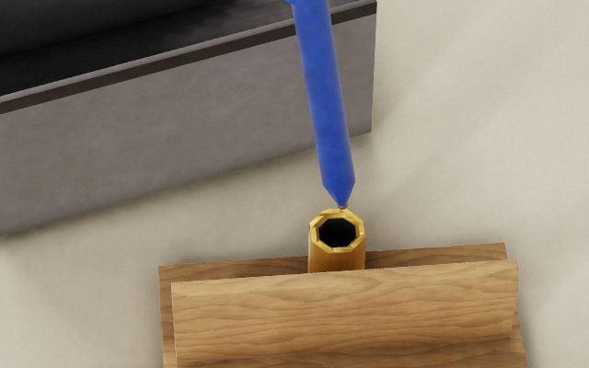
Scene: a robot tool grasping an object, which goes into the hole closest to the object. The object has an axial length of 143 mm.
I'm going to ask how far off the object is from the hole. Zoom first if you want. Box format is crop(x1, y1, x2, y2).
crop(270, 120, 430, 280)
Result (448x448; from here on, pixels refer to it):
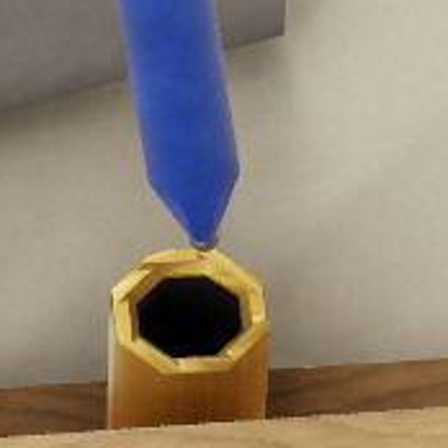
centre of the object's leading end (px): [206, 245]
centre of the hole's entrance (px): [190, 310]
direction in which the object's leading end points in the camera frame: [0.12, 0.61, 0.78]
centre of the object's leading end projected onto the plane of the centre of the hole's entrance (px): [205, 261]
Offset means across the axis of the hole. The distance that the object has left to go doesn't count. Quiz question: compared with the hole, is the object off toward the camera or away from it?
Away from it
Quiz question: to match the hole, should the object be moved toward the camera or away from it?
Toward it
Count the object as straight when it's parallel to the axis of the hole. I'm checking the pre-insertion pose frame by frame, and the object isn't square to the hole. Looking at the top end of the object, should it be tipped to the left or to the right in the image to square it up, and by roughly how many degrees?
To the right, about 7°
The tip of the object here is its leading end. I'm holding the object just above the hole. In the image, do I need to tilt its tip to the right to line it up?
No
